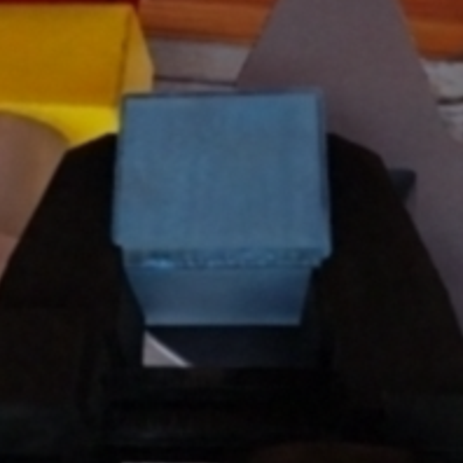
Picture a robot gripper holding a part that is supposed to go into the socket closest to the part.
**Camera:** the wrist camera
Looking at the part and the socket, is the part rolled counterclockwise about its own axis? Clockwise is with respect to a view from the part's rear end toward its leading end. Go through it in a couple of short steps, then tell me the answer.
Across its leading end, its midline runs from [142, 251] to [310, 249]
Matched to the socket, that would run from [143, 243] to [310, 257]
So it's rolled about 6° counterclockwise
So: yes
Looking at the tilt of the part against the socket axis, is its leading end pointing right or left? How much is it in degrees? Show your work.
Leading end at [225, 250]
20 mm back along its center line: [221, 200]
If it were straight, that would be at [211, 209]
The difference has a component of 11.4 px right
At about 6.49 px/mm, that's 11.4 / 6.49 = 1.8 mm
Its rear end leans asin(1.8 / 20) = 5° that way, so its leading end points left
So: 5° left
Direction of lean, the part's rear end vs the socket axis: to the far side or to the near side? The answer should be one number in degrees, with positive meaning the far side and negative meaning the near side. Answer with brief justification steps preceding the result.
Leading end at [225, 250]
20 mm back along its center line: [221, 200]
If it were straight, that would be at [211, 209]
The difference has a component of 8.1 px to the far side
At about 6.01 px/mm, that's 8.1 / 6.01 = 1.3 mm
Its rear end leans asin(1.3 / 20) = 4° that way, so its leading end points to the near side
So: 4
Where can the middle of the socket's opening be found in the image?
[319, 246]
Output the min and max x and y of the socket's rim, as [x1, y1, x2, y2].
[220, 162, 416, 339]
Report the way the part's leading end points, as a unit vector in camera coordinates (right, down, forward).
[0.08, 0.37, 0.93]
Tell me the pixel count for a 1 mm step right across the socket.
5.4
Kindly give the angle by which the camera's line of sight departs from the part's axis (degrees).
23
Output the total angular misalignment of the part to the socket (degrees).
6
